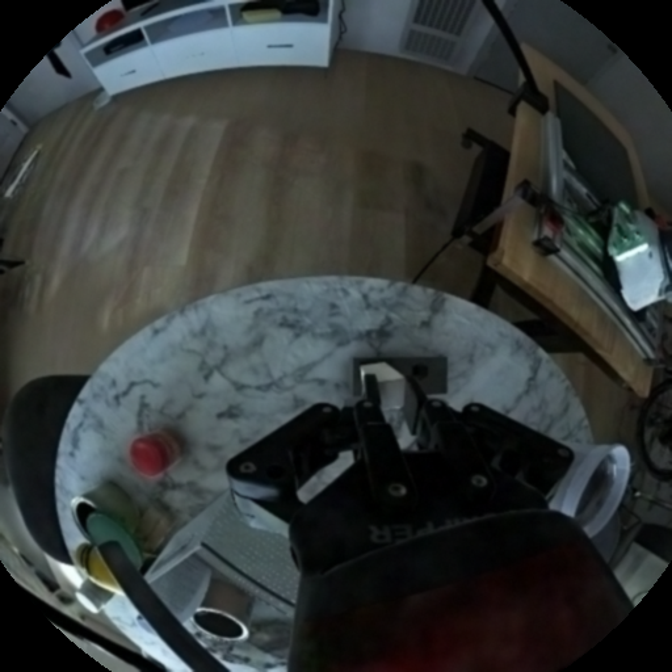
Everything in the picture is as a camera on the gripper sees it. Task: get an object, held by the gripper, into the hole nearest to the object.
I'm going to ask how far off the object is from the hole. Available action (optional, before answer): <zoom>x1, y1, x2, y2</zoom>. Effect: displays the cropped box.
<zoom>300, 310, 440, 450</zoom>
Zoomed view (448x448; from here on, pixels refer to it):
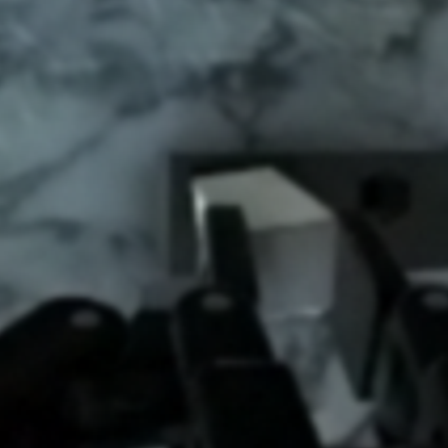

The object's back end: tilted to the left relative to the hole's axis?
Yes

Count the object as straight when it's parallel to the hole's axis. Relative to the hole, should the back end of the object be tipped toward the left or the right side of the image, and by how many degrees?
Toward the right side, 5.9 degrees

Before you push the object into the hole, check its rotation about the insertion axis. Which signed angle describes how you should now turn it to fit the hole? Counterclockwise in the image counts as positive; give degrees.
-7.4°

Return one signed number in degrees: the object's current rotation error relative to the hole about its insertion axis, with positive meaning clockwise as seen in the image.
-7.4

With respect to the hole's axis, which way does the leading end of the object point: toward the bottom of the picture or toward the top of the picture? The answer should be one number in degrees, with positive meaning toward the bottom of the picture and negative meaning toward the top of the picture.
-4.5

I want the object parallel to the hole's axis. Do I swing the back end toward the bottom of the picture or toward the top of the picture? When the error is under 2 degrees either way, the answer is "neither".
Up

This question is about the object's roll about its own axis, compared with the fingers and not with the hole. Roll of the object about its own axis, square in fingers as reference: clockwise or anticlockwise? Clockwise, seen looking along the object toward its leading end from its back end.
Anticlockwise
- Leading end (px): (235, 202)
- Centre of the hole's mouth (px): (232, 200)
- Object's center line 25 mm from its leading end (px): (245, 215)
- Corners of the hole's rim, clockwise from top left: (191, 168), (272, 168), (271, 230), (191, 232)
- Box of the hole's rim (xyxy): [191, 168, 272, 232]
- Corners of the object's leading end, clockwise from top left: (191, 177), (272, 166), (279, 227), (198, 237)

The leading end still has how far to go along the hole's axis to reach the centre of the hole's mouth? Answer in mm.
Can't tell exactly from nearly end-on: probably 0 to 12 mm. A side view would settle it.
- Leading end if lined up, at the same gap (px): (236, 201)
